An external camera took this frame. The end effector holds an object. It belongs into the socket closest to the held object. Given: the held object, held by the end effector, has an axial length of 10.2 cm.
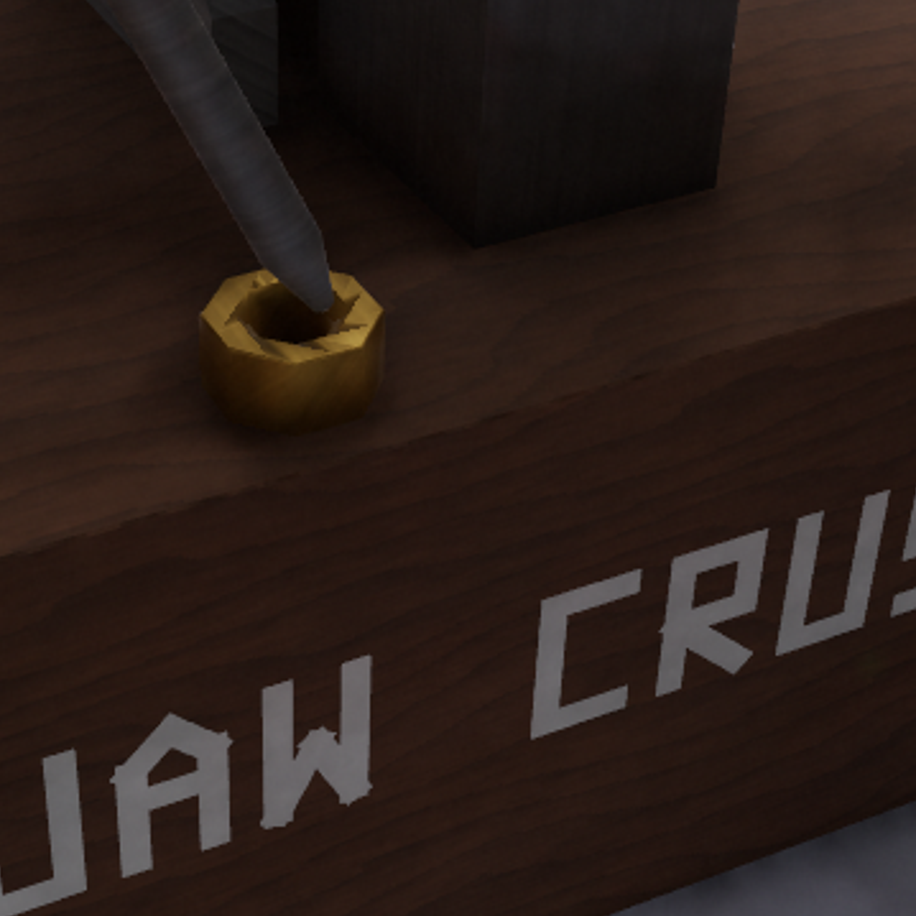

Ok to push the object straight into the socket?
Not yet. Swing the object's upper end 26° right, pivoting on its bottom. Move the object 3.0 mm left and 3.7 mm away from the camera. Then slide it straight in.
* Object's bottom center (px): (324, 306)
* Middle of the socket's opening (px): (291, 311)
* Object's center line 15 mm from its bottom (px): (250, 178)
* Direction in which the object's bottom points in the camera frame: [0.48, 0.76, 0.44]
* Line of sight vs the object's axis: 59°
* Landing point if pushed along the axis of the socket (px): (324, 333)
